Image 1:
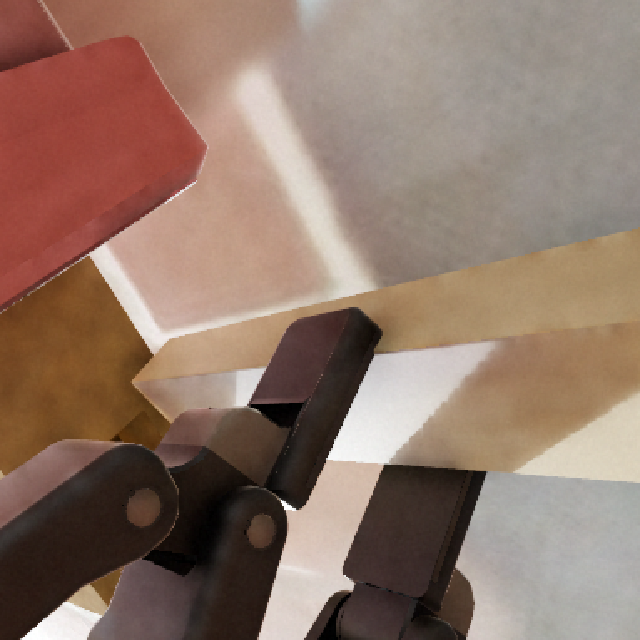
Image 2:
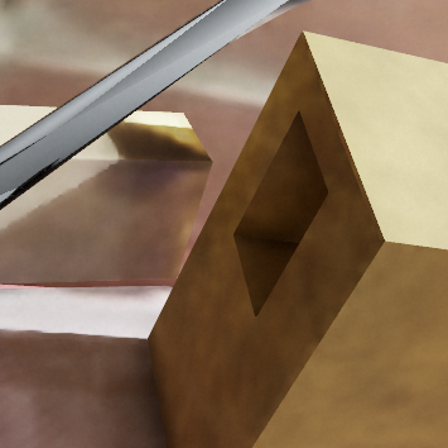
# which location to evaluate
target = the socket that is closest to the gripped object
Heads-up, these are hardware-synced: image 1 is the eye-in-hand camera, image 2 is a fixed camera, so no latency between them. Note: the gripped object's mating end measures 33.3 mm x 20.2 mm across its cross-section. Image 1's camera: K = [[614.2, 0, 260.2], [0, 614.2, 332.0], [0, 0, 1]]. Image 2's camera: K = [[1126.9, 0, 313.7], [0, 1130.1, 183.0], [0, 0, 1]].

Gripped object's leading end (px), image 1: (182, 394)
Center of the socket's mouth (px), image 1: (148, 478)
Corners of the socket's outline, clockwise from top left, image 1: (88, 459), (143, 409), (200, 494), (153, 548)
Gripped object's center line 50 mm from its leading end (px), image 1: (270, 388)
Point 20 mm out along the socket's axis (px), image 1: (183, 480)
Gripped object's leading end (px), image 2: (181, 196)
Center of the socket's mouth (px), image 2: (277, 215)
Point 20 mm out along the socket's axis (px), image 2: (190, 203)
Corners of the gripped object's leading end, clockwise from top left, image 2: (184, 112), (213, 161), (177, 280), (152, 228)
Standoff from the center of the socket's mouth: 11.9 mm
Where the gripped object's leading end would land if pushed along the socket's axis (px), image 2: (228, 203)
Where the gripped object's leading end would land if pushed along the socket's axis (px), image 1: (162, 396)
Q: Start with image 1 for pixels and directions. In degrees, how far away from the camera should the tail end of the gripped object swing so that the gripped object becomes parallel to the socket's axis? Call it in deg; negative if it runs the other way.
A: +7
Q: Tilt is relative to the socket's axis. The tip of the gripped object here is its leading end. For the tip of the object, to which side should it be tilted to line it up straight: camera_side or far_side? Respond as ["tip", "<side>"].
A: ["tip", "camera_side"]
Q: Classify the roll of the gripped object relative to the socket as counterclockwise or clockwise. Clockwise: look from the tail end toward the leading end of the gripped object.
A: Counterclockwise
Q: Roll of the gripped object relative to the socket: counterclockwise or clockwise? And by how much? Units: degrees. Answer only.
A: Counterclockwise, 9°
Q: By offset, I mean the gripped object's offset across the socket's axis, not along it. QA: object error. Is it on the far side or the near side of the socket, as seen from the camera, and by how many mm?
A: Far side, 5.5 mm
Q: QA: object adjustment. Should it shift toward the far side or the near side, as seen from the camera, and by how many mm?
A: Near side, 5.5 mm
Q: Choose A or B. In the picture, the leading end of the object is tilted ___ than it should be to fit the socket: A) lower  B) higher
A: B
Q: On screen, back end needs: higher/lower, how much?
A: Higher, 2°
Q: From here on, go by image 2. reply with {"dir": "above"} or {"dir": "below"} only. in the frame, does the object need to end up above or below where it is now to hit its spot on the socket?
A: {"dir": "below"}
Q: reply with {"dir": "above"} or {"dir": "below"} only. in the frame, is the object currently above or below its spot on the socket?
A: {"dir": "above"}
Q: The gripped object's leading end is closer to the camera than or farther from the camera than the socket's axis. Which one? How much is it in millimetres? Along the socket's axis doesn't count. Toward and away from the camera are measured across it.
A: Farther, 28.1 mm
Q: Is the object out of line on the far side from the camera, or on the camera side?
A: On the far side from the camera, 28.1 mm.
